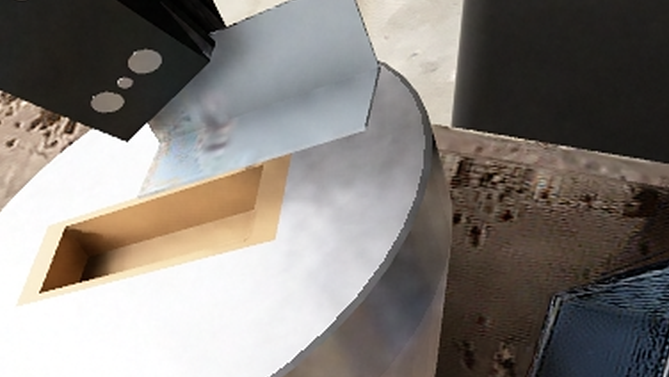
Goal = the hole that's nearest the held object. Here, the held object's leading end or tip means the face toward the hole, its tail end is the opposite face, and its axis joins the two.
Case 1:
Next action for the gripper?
Turn the held object 4° counterclockwise, as seen from its tail end. Move the held object 28 mm left and 14 mm away from the camera. Then push it straight in.
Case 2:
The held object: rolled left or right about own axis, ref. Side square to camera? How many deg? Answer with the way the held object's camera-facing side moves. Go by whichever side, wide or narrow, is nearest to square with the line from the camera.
28° left
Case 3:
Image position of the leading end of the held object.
[252, 138]
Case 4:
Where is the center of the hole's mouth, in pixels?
[146, 231]
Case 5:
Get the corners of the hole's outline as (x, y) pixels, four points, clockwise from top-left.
[65, 226], [263, 164], [247, 238], [38, 293]
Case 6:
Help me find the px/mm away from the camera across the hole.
2.4
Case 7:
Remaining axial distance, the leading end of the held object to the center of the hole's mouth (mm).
13 mm
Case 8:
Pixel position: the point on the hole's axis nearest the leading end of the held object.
[115, 185]
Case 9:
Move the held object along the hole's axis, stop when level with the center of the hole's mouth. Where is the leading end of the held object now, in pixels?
[278, 191]
